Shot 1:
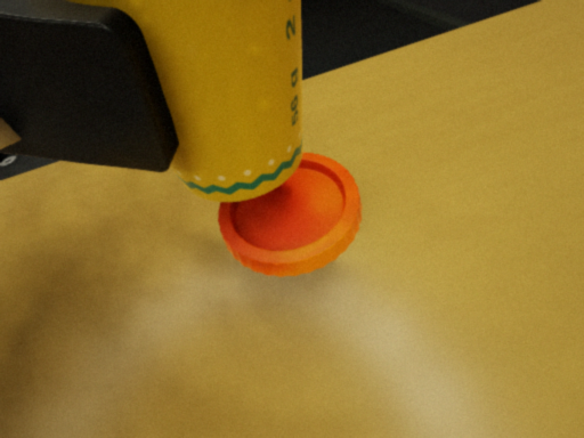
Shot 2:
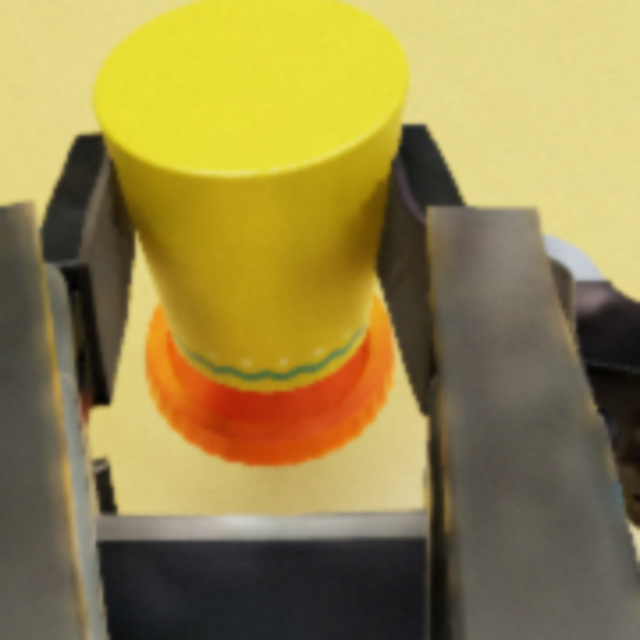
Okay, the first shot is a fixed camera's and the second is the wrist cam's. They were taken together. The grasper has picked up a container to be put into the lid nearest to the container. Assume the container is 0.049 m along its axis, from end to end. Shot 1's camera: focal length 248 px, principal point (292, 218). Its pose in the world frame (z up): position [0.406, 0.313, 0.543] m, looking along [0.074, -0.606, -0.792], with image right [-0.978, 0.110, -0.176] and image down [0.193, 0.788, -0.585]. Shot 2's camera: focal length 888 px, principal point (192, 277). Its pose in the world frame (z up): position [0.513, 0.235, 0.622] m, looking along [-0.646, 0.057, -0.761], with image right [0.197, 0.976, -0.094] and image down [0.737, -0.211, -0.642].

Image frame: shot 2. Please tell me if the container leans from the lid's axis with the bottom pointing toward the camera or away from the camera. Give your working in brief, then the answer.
If it were straight, the container would be seen about 38° from end-on
It's seen about 41° from end-on
Its rear end leans 41 - 38 = 3° away from the camera, so its bottom points toward the camera
So: Toward
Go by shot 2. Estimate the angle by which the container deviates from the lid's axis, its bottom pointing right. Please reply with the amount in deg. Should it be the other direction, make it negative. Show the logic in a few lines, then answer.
Bottom at (268, 311)
30 mm back along its center line: (256, 179)
If it were straight, that would be at (262, 186)
The difference has a component of 5.3 px left
At about 6.8 px/mm, that's 5.3 / 6.8 = 0.8 mm
Its rear end leans asin(0.8 / 30) = 2° that way, so its bottom points right
So: 2
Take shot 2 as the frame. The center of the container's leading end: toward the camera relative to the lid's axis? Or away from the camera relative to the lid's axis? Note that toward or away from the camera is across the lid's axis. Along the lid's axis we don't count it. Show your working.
Shot 2: bottom at (268, 311), lid at (267, 335)
Shot 1: bottom at (242, 157), lid at (285, 198)
Let g be the gap along the axis, d the offset away from shot 2's camera, and s the offset to the right in shot 2
s ≈ 0.4 mm
In shot 2 it looks 4.1 mm out along the axis: 0.59 g + 0.81 d = 4.1
In shot 1 it looks 14.7 mm out along the axis: 0.68 g - 0.24 d - 0.69 s = 14.7
Solving: g = 18.9 mm, d = -8.7 mm
So: Toward
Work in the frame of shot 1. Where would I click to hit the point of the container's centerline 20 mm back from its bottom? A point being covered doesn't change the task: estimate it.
(216, 83)
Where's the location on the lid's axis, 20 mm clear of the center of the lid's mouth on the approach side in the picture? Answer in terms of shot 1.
(271, 150)
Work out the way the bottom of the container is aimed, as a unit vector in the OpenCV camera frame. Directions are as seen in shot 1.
[0.12, 0.61, 0.79]
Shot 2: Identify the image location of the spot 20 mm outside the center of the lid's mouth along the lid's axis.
(264, 268)
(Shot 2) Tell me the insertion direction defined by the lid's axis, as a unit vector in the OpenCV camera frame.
[0.09, 0.64, 0.76]
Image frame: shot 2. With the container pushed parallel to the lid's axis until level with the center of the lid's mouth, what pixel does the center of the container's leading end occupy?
(271, 372)
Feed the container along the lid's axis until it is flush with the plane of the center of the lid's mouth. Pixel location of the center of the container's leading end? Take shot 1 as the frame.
(260, 200)
